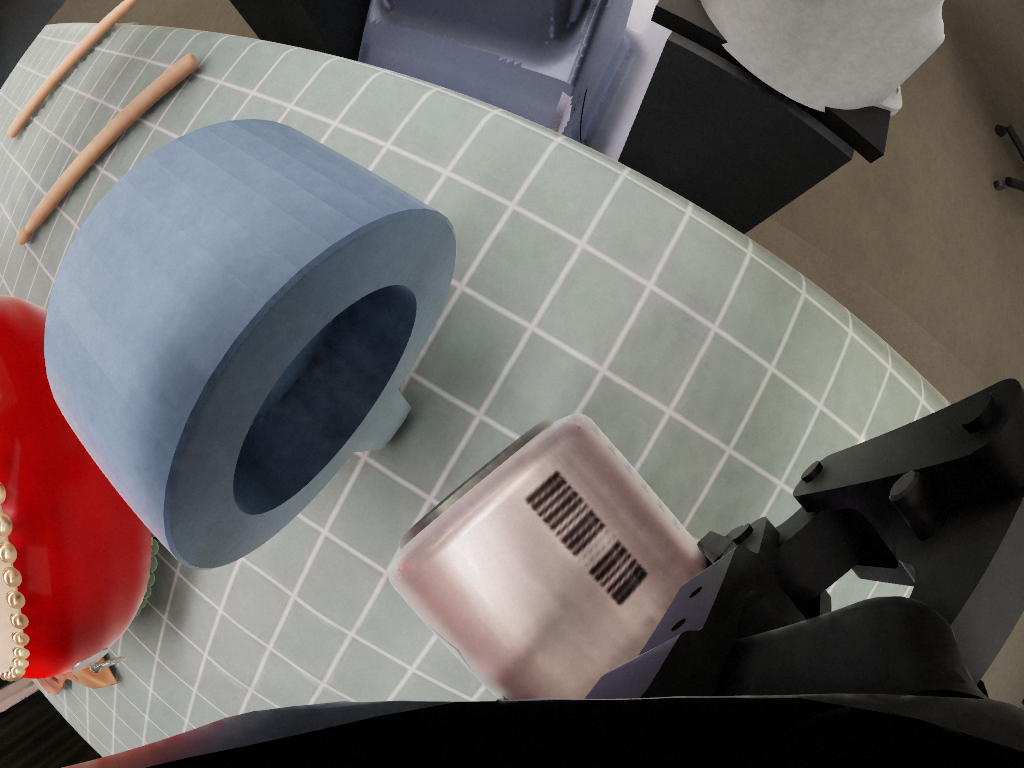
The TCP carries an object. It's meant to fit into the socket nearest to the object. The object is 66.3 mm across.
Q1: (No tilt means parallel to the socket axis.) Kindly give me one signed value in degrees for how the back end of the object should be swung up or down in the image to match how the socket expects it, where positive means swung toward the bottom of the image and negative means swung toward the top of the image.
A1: -15°

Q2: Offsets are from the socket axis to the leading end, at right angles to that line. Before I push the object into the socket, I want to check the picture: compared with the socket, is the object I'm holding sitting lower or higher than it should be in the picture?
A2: higher

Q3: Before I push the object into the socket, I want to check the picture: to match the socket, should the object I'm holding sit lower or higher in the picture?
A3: lower

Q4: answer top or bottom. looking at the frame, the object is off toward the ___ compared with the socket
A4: top

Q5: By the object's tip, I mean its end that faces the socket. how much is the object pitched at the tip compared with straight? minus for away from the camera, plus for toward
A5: -4°

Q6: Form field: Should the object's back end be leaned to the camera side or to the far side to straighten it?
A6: The back end should be leaned 4° to the far side.

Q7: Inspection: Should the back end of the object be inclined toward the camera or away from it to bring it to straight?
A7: The back end should be inclined 4° away from the camera.

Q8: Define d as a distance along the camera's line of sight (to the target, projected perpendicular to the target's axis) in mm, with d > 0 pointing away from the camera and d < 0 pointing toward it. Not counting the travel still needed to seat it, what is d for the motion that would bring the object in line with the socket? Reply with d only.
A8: -3.8

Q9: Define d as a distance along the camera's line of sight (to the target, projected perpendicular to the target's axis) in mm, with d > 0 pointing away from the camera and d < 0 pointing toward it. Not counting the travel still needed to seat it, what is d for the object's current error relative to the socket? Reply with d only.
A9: 3.8

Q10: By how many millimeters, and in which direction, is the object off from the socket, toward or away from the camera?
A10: 3.8 mm away from the camera
